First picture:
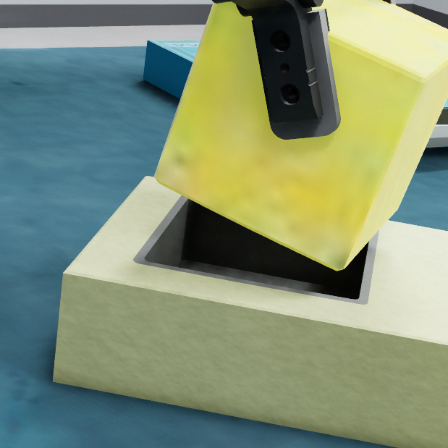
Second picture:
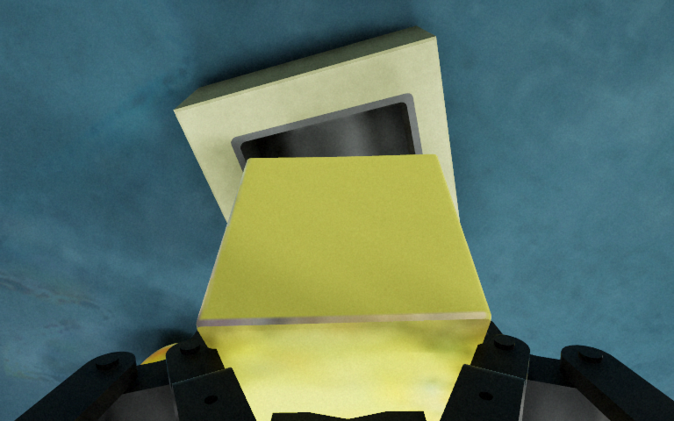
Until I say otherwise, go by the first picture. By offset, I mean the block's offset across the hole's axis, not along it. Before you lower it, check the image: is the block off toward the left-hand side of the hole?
No
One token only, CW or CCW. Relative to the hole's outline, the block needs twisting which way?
CCW
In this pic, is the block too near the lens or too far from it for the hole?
Too near
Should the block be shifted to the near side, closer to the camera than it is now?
No
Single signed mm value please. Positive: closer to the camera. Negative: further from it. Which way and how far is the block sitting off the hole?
1.0
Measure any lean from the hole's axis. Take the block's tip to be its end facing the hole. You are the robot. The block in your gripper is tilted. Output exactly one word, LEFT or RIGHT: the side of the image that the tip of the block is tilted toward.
LEFT
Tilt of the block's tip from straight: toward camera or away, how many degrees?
Away, 5°
